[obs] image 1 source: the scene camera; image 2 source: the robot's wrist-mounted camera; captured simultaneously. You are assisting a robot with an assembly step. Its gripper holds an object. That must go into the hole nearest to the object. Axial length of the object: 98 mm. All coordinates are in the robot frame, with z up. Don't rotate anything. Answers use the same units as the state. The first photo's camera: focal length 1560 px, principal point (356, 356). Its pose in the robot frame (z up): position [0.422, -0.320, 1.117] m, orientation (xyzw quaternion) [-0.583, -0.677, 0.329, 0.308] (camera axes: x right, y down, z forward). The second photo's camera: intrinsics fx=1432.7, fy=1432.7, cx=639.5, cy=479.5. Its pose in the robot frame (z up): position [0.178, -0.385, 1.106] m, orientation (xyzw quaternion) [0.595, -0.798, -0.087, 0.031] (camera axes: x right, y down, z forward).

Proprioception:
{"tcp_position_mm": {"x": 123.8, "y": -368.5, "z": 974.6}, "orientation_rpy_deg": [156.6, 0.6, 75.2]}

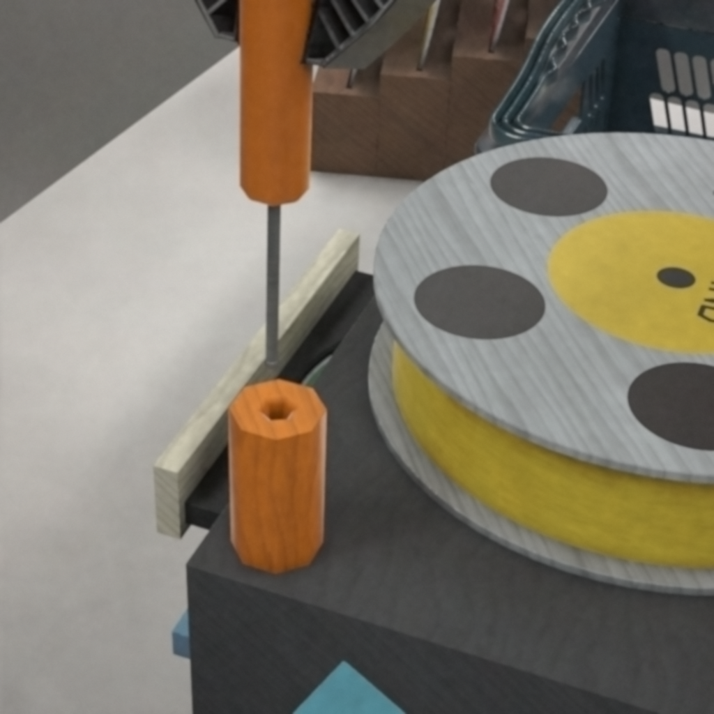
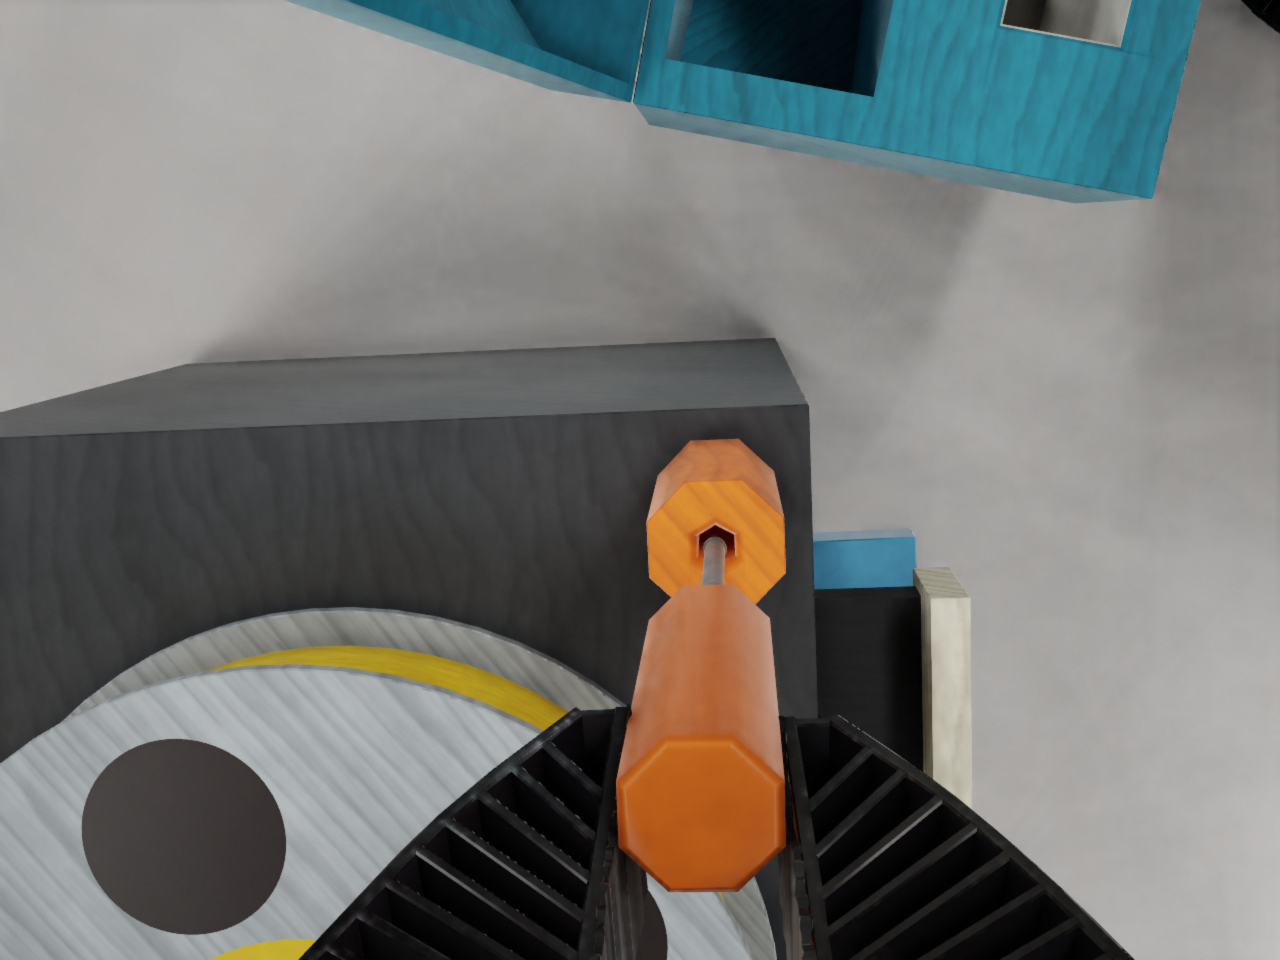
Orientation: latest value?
[156.6, 0.6, 75.2]

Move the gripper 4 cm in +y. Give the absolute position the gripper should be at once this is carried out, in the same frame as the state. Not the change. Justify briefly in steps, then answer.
Now at {"x": 123.8, "y": -368.5, "z": 974.6}
Move by {"x": 0.0, "y": 40.0, "z": 0.0}
x: 123.8 + 0.0 = 123.8
y: -368.5 + 40.0 = -328.5
z: 974.6 + 0.0 = 974.6
Answer: {"x": 123.8, "y": -328.5, "z": 974.6}

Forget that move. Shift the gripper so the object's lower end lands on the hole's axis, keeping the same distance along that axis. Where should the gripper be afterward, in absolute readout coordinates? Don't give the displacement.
{"x": 120.4, "y": -367.7, "z": 974.6}
